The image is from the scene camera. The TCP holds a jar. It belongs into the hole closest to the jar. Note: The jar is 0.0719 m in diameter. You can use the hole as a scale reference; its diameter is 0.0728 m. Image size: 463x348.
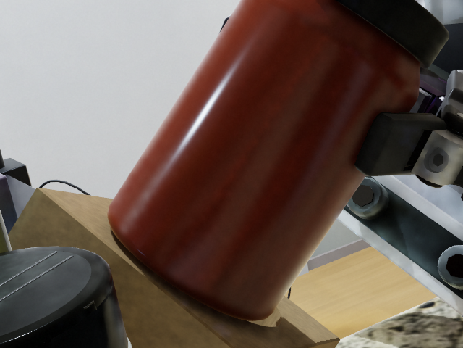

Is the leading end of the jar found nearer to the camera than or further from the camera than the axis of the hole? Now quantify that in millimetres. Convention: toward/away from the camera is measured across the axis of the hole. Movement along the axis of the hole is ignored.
15.3 mm nearer

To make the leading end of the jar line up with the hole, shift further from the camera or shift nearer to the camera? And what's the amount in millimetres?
15.3 mm further

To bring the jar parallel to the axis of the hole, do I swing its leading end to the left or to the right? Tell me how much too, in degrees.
0°

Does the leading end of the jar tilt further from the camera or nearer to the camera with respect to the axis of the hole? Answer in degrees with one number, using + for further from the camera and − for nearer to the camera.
0

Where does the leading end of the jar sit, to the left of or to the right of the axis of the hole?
Left
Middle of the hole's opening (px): [202, 269]
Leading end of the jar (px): [185, 267]
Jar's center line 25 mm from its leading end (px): [222, 211]
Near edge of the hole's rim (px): [190, 290]
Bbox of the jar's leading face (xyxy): [106, 214, 262, 323]
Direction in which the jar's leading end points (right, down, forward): [-0.55, 0.83, 0.13]
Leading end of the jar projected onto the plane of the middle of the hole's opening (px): [184, 268]
